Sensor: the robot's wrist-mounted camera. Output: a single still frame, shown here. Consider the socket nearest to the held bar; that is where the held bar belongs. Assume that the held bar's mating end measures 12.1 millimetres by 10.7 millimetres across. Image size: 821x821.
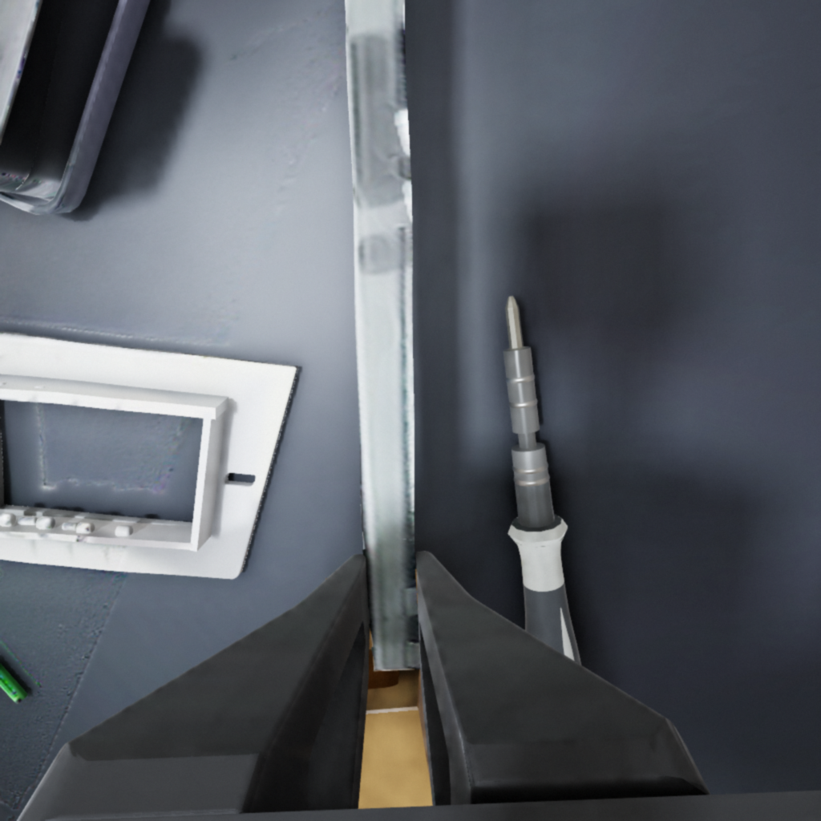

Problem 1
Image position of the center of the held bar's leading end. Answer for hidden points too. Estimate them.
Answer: [396, 657]

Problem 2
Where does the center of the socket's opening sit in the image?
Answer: [372, 667]

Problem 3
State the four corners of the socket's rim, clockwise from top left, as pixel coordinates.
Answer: [349, 651], [402, 646], [397, 686], [339, 691]

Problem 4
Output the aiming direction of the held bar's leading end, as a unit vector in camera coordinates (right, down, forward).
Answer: [0.03, 0.99, 0.15]

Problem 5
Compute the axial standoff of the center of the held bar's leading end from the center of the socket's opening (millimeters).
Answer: 1.8 mm

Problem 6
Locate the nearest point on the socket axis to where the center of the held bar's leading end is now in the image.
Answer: [371, 660]

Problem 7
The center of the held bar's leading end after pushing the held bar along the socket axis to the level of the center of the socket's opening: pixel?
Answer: [397, 664]

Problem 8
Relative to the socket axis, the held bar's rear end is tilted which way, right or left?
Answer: right

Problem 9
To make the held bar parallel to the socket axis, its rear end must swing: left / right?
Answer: left

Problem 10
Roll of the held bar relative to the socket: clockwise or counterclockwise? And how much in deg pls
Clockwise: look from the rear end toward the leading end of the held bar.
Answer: counterclockwise, 6 degrees

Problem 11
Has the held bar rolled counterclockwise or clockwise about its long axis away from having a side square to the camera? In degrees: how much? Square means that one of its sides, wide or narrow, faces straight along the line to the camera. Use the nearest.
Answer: clockwise, 1 degree

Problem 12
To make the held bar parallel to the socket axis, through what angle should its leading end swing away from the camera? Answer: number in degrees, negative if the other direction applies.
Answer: 3

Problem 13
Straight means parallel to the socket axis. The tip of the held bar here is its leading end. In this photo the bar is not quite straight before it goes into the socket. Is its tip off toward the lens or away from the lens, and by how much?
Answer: Toward the lens, 3°

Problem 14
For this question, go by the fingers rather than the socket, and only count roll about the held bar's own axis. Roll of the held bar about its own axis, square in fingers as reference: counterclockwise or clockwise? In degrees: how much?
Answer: counterclockwise, 2 degrees
